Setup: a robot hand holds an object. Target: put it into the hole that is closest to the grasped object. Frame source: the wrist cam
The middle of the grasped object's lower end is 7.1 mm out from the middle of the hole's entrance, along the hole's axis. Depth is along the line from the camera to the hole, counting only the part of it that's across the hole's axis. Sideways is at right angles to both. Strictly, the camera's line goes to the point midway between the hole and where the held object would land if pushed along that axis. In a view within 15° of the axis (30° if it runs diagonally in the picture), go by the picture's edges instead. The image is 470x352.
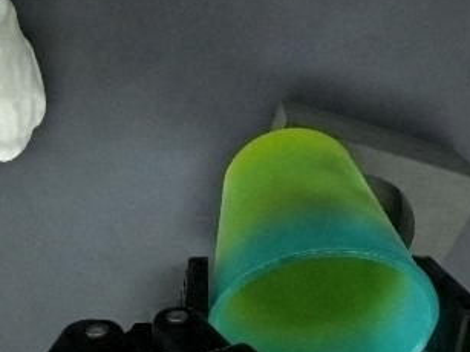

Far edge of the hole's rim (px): [361, 285]
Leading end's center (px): [288, 183]
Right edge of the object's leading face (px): [352, 164]
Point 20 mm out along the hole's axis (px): [356, 257]
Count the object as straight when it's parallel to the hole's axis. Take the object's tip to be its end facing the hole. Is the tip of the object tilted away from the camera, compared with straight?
No
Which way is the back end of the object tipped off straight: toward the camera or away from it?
The back end is tipped away from the camera.
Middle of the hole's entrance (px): [348, 234]
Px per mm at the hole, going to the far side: 2.0
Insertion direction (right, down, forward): [0.07, -0.49, 0.87]
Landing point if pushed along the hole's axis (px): [286, 176]
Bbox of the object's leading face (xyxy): [224, 126, 352, 231]
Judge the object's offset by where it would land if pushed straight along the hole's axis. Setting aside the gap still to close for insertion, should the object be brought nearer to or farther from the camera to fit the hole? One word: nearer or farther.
farther
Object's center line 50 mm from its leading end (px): [306, 272]
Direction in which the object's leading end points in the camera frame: [0.00, -0.67, 0.74]
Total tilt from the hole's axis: 13 degrees
